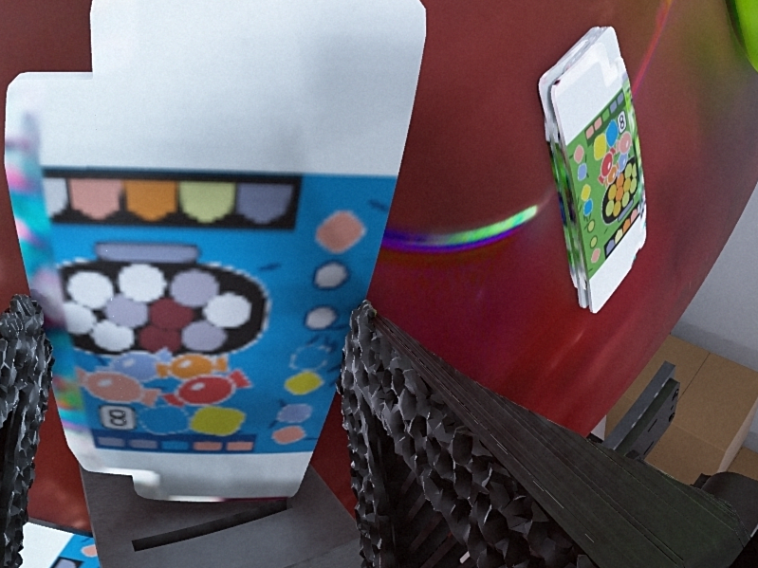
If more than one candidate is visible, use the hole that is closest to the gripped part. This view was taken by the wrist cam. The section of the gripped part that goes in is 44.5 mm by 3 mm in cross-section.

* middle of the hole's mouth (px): (213, 526)
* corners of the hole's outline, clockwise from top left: (131, 540), (286, 497), (293, 507), (134, 551)
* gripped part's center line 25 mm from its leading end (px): (221, 456)
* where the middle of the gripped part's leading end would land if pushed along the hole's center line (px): (217, 509)
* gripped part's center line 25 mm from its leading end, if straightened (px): (209, 435)
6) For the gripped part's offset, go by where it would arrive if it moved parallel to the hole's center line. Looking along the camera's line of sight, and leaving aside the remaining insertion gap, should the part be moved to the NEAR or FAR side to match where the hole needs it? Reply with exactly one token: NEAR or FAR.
NEAR
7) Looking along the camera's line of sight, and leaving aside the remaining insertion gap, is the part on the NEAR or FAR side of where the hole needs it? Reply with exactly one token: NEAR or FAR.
FAR
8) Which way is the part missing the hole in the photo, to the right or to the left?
It's missing it to the right.
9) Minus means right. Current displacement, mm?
-1.5 mm
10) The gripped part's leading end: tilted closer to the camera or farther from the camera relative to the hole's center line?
farther
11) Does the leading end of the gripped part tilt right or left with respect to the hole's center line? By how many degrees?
5.2° left
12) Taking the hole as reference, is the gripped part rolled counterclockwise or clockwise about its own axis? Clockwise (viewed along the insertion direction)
clockwise
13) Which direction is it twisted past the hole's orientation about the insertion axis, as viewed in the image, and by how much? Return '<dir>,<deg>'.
clockwise,18.0
